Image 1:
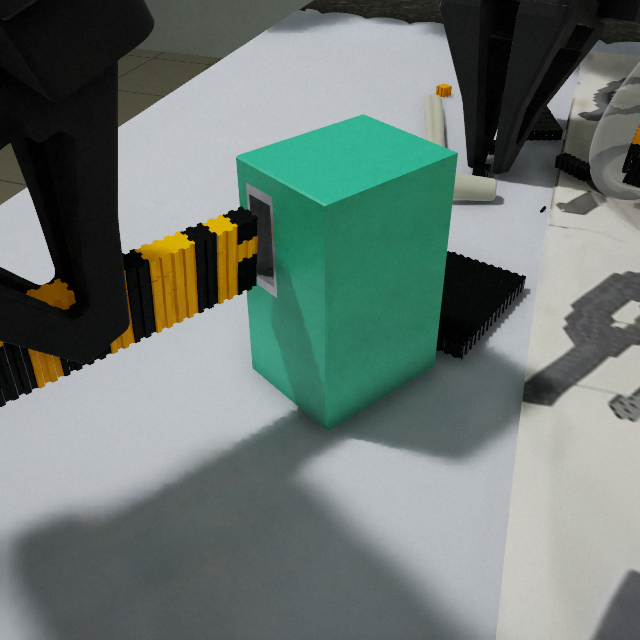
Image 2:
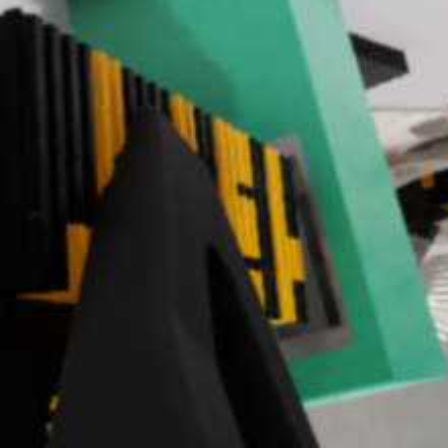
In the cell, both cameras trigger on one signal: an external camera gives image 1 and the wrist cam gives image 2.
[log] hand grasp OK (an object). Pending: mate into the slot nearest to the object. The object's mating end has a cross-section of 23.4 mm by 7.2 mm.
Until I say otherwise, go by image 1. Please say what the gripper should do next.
Turn the object 9° counterclockwise, as seen from its back end. Then slide it straight in.
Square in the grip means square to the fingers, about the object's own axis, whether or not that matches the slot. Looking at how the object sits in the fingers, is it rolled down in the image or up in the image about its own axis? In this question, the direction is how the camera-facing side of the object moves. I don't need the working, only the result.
Down
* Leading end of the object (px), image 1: [250, 246]
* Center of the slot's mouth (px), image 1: [261, 241]
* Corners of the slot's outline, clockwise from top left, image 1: [248, 193], [270, 205], [274, 287], [254, 274]
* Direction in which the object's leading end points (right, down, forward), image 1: [0.76, -0.40, 0.51]
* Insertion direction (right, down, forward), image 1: [0.77, -0.38, 0.51]
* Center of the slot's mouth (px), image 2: [287, 245]
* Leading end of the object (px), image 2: [279, 243]
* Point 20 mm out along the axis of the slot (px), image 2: [243, 232]
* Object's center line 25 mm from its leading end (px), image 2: [217, 222]
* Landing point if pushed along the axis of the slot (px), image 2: [287, 245]
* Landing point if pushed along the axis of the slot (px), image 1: [262, 242]
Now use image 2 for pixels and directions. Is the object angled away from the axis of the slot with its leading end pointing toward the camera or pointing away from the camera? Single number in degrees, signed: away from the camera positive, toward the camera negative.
-1
